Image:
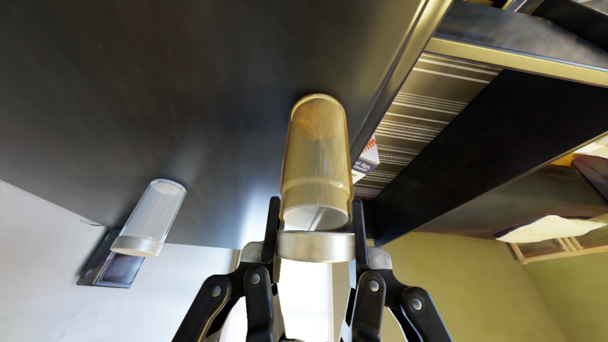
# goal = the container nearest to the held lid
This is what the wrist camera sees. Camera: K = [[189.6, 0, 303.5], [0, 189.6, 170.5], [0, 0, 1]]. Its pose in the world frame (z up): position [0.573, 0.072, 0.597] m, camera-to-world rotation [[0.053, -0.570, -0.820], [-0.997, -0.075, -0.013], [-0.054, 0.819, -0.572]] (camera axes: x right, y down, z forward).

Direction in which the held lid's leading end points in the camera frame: [0.03, -0.96, 0.28]
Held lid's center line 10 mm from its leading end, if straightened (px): (315, 249)
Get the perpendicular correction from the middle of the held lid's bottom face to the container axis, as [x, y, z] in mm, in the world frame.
[11.4, 1.4, 0.0]
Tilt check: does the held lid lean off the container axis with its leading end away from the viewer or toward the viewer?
Toward
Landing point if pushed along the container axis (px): (315, 208)
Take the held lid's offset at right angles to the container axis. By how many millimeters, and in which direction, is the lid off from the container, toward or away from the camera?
11.4 mm away from the camera
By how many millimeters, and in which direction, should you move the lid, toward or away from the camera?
11.4 mm toward the camera
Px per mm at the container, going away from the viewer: 0.8
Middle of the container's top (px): (315, 200)
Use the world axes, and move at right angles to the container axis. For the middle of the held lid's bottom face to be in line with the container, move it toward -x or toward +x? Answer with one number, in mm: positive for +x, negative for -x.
+11.4
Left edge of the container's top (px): (279, 199)
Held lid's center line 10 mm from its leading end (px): (315, 250)
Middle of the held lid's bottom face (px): (315, 231)
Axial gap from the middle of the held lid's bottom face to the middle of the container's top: 14.1 mm
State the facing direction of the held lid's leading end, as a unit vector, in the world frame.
[0.32, 0.03, -0.95]
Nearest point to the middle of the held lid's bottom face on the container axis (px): (315, 224)
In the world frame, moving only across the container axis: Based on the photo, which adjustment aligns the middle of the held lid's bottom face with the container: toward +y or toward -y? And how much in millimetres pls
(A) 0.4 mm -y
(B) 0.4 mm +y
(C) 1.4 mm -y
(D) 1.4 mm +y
D
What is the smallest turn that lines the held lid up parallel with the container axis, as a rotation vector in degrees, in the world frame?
[-2, 19, 0]
